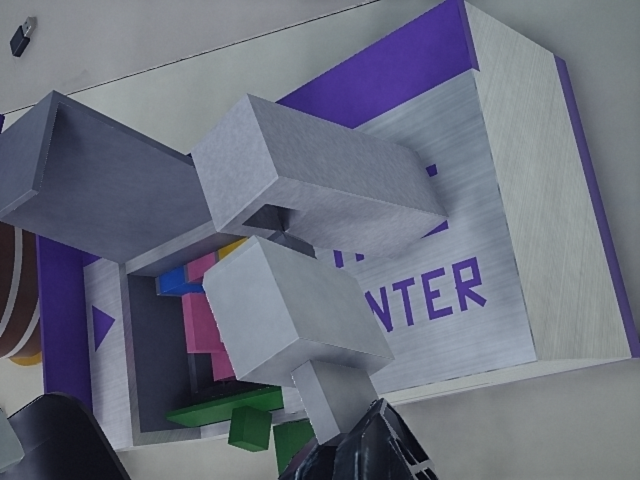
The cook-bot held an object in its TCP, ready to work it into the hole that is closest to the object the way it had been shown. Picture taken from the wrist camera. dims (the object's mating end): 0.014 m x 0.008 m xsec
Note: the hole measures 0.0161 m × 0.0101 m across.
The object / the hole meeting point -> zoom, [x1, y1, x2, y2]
[140, 160, 400, 420]
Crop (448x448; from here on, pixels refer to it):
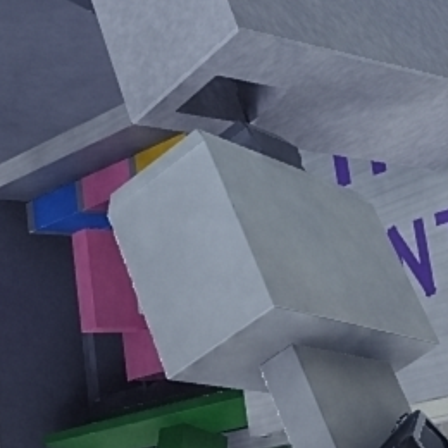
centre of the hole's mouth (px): [233, 100]
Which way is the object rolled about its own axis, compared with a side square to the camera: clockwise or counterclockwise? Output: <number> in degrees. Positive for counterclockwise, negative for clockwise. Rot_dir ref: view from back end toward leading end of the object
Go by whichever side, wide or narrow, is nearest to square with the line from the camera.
+25
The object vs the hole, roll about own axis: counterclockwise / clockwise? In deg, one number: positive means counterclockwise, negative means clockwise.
-11
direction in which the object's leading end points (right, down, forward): [-0.38, -0.80, 0.47]
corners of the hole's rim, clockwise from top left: [174, 111], [216, 74], [290, 89], [248, 124]
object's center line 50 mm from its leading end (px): [374, 424]
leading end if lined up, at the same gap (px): [240, 120]
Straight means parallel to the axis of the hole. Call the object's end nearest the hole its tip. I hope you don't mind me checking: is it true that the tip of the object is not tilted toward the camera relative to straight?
Yes
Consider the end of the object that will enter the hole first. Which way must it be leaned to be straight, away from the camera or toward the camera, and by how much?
Toward the camera, 3°
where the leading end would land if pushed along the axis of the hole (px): [239, 116]
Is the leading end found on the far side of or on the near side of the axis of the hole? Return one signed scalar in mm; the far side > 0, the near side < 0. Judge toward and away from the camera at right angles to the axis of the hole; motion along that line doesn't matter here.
+6
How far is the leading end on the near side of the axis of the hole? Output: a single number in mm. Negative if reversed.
-6
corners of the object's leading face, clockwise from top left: [207, 138], [239, 114], [284, 133], [254, 156]
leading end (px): [247, 136]
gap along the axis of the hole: 4 mm
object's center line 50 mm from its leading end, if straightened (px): [357, 437]
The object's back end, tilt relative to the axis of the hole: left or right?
right
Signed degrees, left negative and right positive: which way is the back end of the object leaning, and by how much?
+3°
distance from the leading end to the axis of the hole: 6 mm
